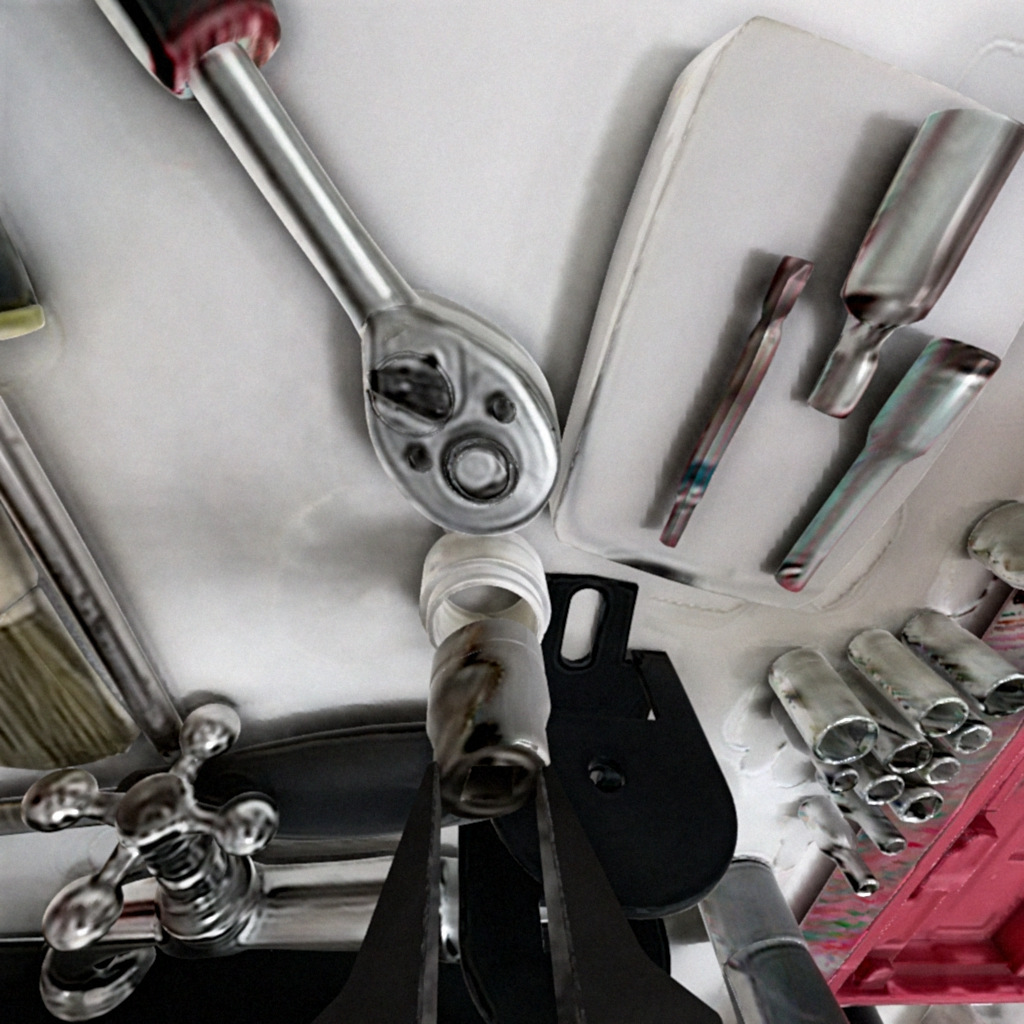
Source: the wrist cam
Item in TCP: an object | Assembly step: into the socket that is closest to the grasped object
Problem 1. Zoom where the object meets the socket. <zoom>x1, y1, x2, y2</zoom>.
<zoom>330, 470, 670, 810</zoom>
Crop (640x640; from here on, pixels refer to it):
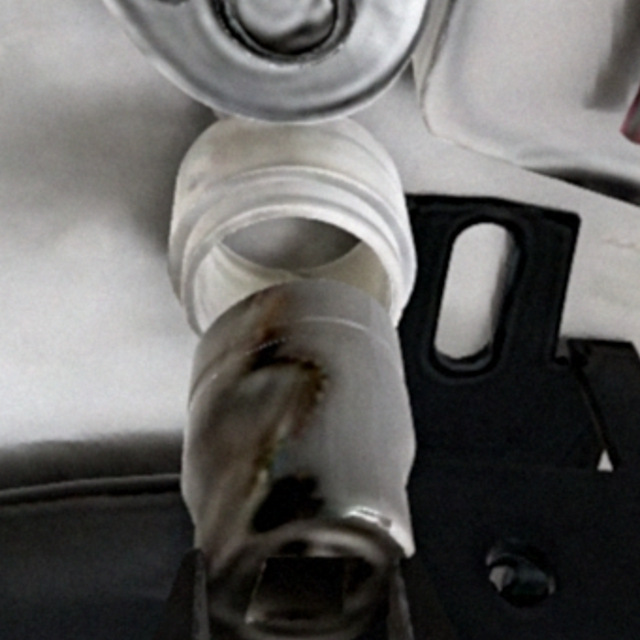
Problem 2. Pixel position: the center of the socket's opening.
(292, 298)
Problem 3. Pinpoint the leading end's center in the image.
(291, 357)
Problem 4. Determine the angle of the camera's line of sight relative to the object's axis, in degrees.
44.5°
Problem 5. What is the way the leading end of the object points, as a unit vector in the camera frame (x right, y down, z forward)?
[-0.08, -0.49, 0.87]
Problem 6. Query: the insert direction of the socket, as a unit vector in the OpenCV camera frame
[-0.08, -0.43, 0.90]
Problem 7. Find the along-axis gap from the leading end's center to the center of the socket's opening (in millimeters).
14.9 mm
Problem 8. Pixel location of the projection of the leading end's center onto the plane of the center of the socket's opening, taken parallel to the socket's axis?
(286, 263)
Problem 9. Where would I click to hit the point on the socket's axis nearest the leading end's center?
(298, 395)
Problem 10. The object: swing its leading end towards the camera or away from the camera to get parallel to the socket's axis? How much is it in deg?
away, 4.0°
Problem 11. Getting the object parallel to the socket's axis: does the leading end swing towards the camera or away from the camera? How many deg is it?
away, 4.0°
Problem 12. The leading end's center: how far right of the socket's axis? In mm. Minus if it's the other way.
-0.4
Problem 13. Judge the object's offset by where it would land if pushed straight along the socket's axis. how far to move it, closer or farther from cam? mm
farther, 4.6 mm
